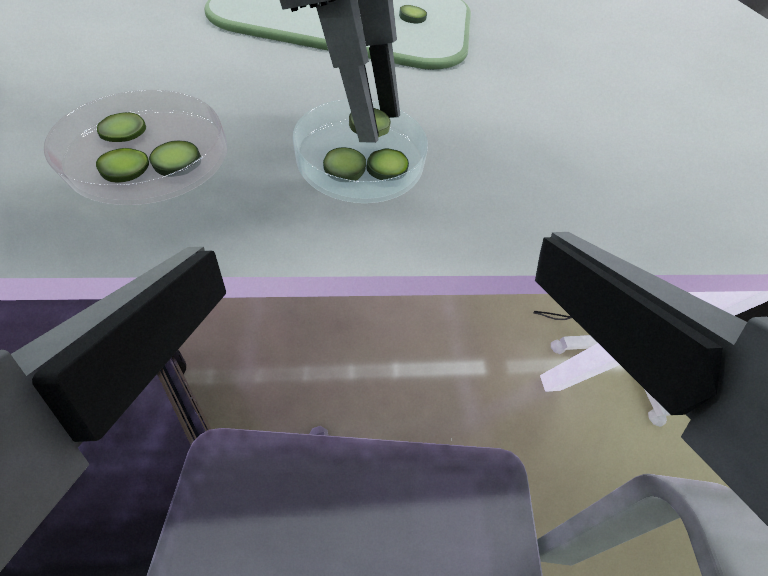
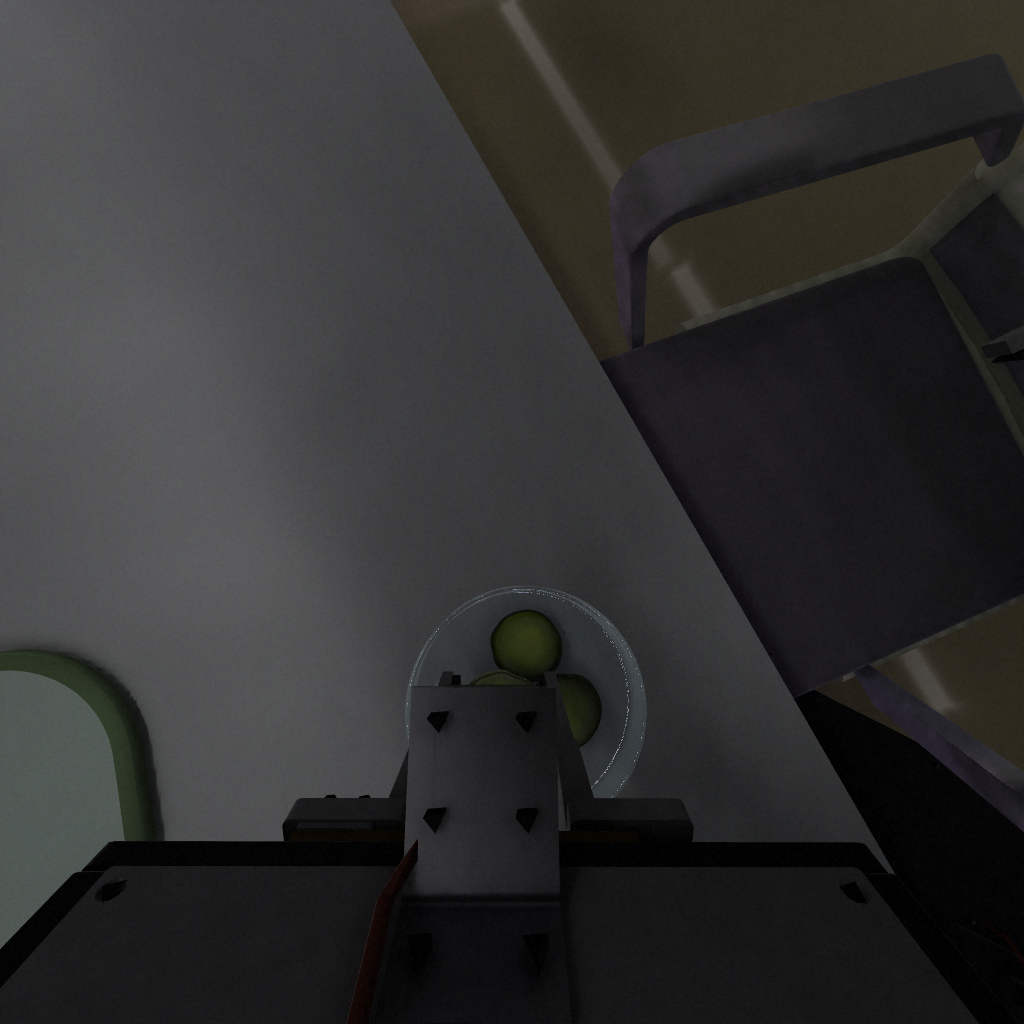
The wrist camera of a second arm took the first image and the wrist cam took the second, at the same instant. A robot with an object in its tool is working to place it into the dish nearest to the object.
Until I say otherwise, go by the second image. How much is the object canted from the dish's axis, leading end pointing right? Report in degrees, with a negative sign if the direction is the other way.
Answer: 4
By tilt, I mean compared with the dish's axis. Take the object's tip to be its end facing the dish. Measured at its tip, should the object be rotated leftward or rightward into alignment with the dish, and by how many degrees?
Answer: Leftward, 4°
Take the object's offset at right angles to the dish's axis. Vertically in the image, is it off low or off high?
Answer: High
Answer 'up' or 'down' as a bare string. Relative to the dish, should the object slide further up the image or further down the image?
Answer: down
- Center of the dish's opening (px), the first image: [361, 136]
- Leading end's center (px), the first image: [370, 125]
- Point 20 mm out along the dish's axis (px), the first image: [362, 108]
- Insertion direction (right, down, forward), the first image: [-0.09, 0.51, 0.85]
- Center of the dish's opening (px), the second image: [527, 709]
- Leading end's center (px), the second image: [498, 708]
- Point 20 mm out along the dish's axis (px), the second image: [533, 724]
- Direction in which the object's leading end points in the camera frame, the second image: [0.00, 0.16, 0.99]
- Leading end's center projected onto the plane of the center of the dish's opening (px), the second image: [498, 707]
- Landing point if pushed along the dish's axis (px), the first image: [370, 128]
